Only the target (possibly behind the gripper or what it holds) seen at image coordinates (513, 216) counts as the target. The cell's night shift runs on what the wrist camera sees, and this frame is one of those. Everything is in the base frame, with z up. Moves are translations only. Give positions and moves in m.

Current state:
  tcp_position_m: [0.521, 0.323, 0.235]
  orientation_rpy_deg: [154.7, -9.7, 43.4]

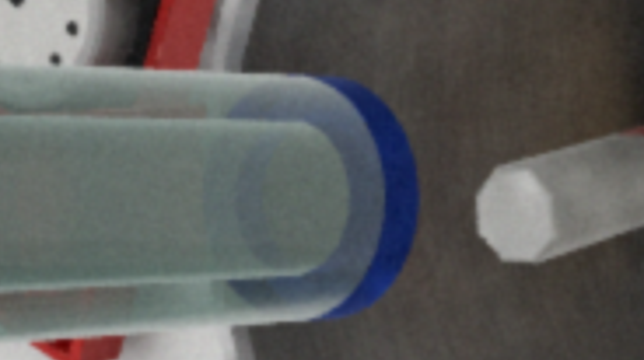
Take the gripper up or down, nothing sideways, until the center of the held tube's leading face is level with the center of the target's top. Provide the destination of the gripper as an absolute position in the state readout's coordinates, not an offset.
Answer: [0.521, 0.323, 0.206]
